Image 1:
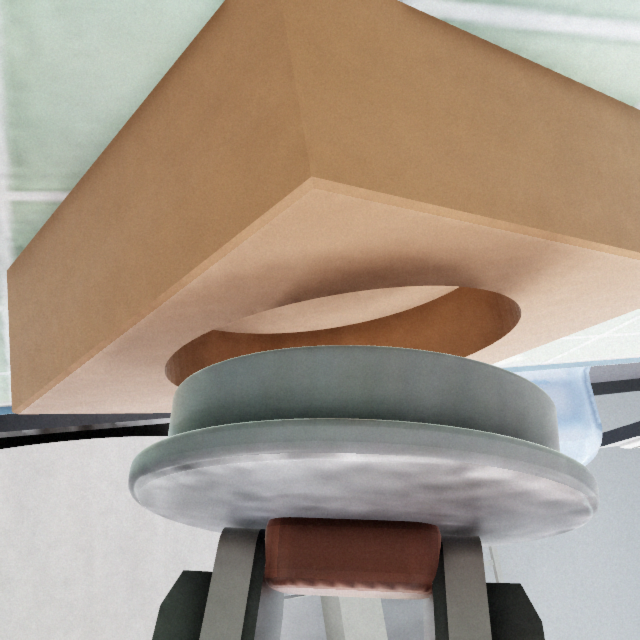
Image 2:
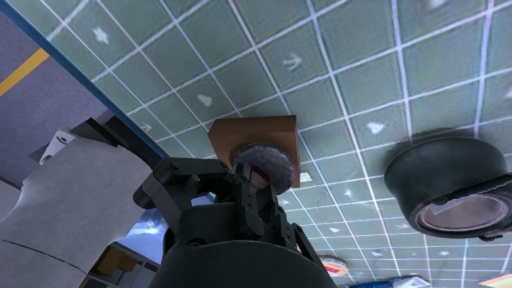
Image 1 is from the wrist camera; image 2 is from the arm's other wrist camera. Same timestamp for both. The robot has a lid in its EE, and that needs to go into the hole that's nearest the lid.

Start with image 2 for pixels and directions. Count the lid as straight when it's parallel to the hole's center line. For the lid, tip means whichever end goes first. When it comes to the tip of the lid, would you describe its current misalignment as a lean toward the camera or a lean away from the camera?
Away
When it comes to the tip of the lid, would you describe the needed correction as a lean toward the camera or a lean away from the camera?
Toward
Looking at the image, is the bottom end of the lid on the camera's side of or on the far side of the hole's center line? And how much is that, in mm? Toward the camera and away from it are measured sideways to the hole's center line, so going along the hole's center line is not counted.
18.6 mm to the camera's side
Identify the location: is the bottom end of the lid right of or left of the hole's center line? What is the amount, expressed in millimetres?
11.5 mm right
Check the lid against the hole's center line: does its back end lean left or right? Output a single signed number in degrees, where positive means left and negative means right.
6
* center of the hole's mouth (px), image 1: (343, 352)
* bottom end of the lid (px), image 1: (361, 416)
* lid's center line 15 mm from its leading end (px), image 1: (358, 526)
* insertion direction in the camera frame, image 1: [-0.16, -0.94, 0.30]
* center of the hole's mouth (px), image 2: (255, 162)
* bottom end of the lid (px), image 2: (265, 164)
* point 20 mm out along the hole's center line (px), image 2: (251, 176)
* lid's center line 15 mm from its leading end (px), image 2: (262, 173)
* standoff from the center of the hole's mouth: 15.4 mm
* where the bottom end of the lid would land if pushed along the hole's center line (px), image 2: (267, 153)
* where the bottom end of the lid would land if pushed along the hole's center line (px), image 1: (343, 312)
